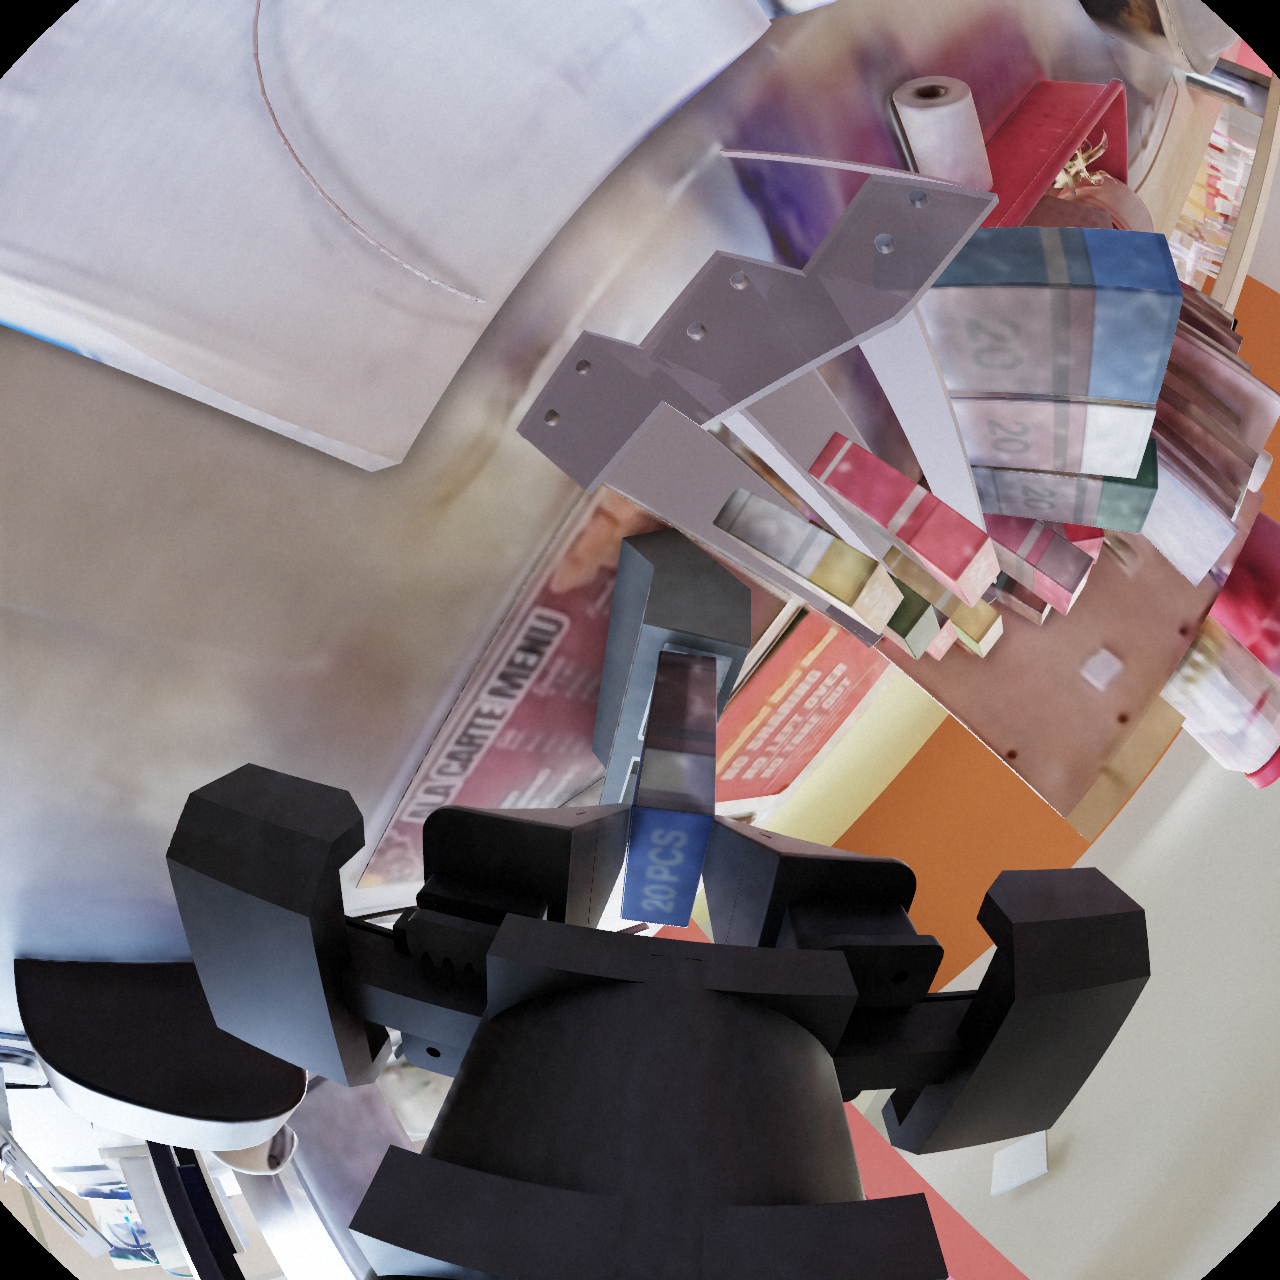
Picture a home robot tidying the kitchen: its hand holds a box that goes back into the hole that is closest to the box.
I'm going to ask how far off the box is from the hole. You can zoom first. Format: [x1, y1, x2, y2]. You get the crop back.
[490, 520, 940, 970]
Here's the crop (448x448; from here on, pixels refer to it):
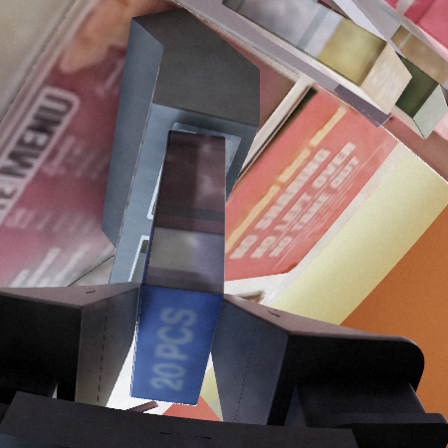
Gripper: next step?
Swing the box's back end 14 degrees away from the viewer, pivoting on its leading end. Twist it 7 degrees clockwise, as seen from its back end. Shift the box 3.3 mm away from the viewer. Then slide it straight in.
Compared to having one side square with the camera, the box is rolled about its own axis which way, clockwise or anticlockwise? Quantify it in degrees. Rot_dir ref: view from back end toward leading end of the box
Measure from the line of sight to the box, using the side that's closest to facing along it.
Clockwise, 2 degrees
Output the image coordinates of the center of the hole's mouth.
[190, 181]
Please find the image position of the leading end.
[189, 190]
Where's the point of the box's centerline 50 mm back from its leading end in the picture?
[180, 273]
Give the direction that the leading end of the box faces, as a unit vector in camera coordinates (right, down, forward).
[0.11, -0.46, 0.88]
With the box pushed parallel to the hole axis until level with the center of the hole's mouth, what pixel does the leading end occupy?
[190, 176]
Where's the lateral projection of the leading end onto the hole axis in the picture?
[188, 195]
